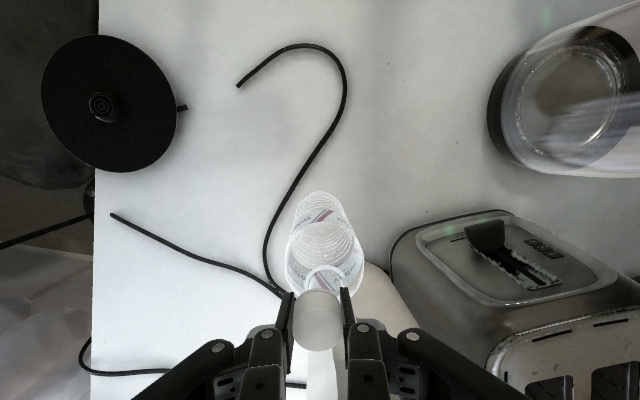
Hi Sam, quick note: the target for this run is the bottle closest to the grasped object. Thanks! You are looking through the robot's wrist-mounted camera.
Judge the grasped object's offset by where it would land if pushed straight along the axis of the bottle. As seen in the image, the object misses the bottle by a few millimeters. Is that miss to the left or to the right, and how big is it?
To the left, 6 mm
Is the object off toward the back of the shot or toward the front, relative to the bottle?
Toward the back
